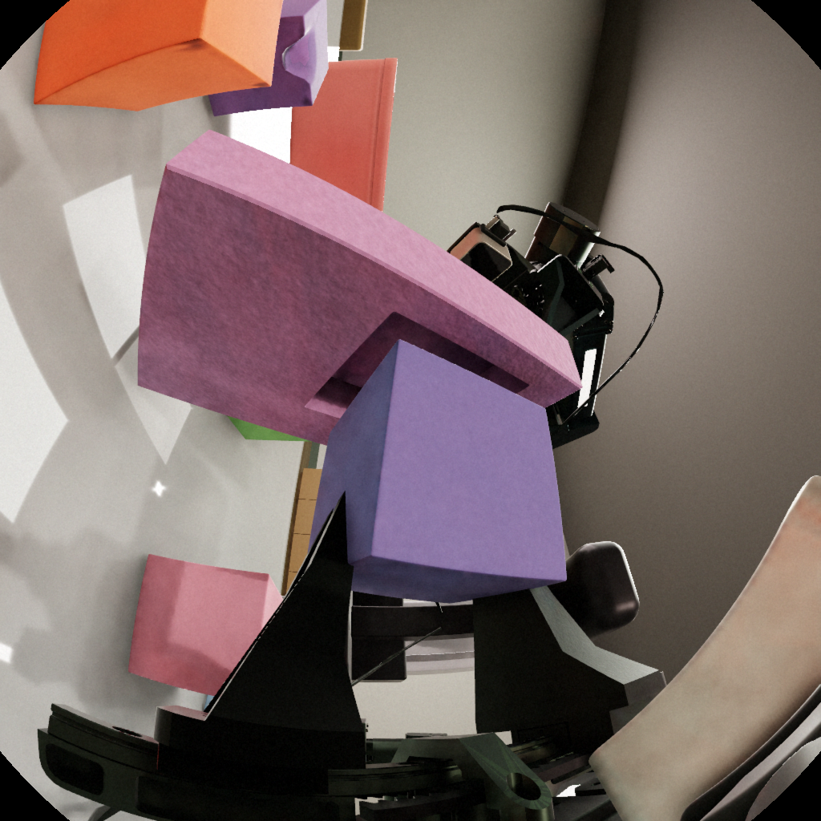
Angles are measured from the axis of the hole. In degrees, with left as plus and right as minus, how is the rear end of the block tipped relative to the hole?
+4°

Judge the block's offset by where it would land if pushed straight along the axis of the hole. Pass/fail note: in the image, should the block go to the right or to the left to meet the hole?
To the left

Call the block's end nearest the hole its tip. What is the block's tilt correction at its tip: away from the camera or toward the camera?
The tip needs 6° toward the camera.

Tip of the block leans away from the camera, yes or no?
Yes

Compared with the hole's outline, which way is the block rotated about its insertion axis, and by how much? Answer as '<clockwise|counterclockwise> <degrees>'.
counterclockwise 8
